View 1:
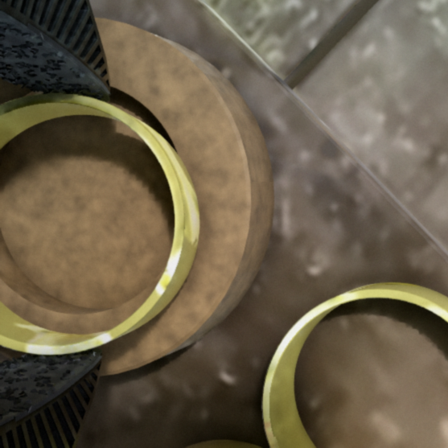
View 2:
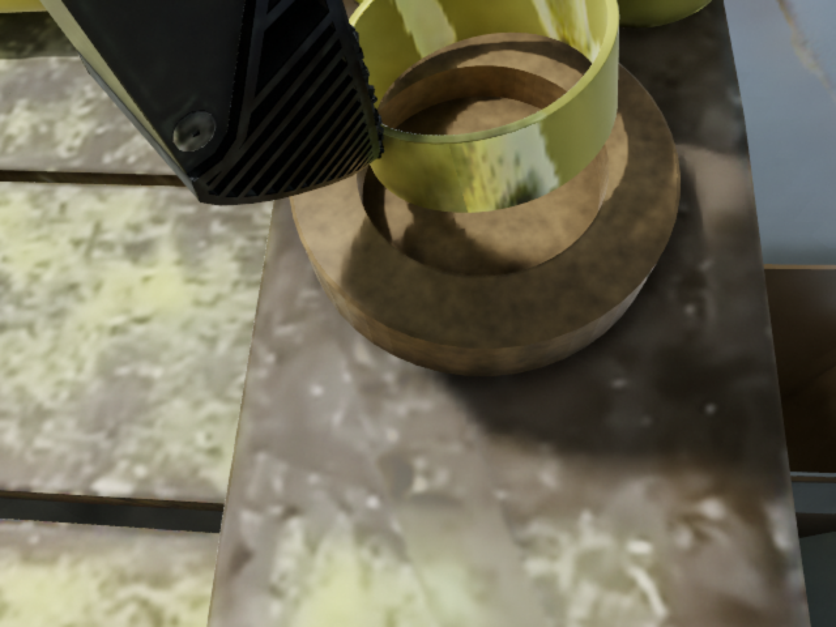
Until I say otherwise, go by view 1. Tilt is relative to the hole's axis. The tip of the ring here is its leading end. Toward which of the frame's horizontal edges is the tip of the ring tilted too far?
Toward the bottom edge
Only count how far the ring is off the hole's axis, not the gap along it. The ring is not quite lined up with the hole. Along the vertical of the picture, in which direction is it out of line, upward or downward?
Downward
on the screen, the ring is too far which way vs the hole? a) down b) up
a
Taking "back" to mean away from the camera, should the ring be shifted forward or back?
back
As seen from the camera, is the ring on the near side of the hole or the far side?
near
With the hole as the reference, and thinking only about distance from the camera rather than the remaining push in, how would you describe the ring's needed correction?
Further from the camera
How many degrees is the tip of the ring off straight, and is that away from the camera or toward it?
12.7°, away from the camera
